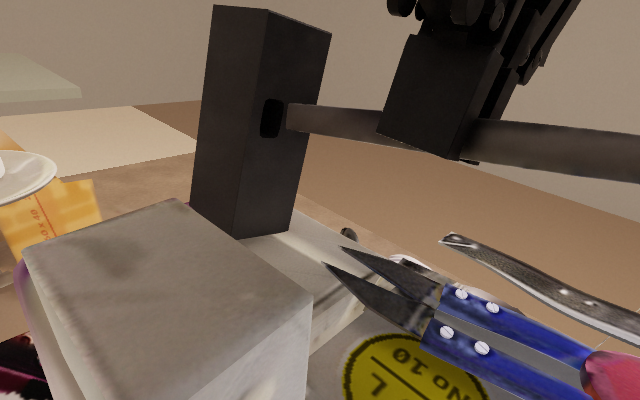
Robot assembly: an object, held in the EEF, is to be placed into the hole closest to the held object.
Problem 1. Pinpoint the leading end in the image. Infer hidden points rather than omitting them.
(289, 116)
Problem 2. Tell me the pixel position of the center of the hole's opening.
(271, 119)
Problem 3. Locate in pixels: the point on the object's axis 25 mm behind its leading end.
(355, 125)
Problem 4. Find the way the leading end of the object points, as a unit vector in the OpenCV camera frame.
[-0.75, -0.23, 0.62]
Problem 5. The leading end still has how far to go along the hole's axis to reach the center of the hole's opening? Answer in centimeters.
0.90 cm
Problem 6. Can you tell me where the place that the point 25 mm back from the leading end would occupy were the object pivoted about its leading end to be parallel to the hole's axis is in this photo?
(347, 139)
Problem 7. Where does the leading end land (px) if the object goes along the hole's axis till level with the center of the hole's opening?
(272, 109)
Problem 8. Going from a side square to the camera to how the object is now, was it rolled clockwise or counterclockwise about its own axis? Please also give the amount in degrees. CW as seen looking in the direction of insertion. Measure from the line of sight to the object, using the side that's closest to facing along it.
Clockwise, 1 degree
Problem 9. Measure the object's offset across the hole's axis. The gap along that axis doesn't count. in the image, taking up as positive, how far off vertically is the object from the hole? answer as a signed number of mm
+2.9 mm
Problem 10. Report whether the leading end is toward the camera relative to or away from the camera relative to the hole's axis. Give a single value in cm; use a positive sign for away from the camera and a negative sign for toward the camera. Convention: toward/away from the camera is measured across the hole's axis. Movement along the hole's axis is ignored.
-0.10
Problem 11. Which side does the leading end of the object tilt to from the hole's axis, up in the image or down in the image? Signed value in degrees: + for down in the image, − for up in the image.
+10
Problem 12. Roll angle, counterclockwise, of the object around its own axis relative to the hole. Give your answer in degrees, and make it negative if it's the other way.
-2
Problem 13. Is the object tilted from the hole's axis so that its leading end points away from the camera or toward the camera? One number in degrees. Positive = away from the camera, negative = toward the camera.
-3
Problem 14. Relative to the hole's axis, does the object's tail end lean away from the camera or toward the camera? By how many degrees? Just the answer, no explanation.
Away, 3 degrees
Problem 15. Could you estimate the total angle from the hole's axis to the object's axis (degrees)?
10 degrees
